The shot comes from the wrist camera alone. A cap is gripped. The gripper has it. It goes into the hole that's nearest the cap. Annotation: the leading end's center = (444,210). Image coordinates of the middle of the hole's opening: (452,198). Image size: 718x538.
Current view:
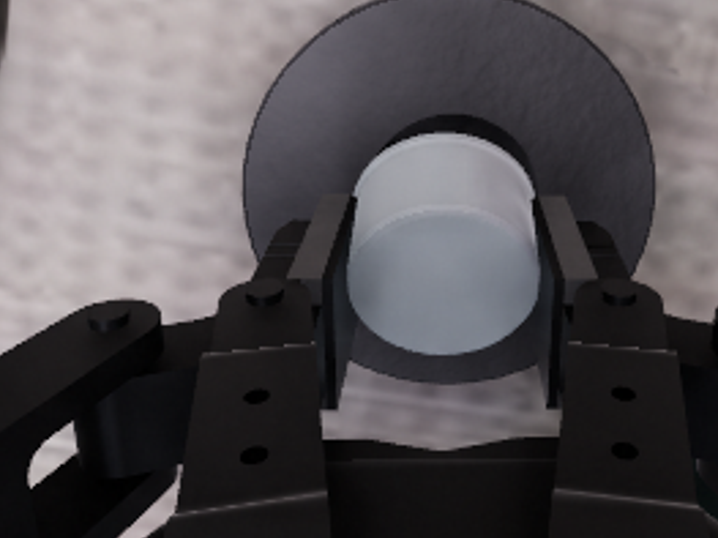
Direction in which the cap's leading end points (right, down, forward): [-0.05, -0.53, 0.85]
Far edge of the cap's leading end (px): (449,281)
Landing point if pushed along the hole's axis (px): (443,188)
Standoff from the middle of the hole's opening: 15 mm
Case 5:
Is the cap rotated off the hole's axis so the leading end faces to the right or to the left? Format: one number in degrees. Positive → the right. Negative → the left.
2
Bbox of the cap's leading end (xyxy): [352, 131, 536, 281]
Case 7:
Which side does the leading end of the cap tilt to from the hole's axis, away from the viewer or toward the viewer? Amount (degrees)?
Toward, 18°
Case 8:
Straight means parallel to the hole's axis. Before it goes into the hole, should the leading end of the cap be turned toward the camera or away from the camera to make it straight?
away
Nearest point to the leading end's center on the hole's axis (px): (454,221)
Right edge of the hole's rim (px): (538,193)
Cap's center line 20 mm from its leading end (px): (444,281)
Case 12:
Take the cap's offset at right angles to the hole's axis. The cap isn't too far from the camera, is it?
No, it isn't.
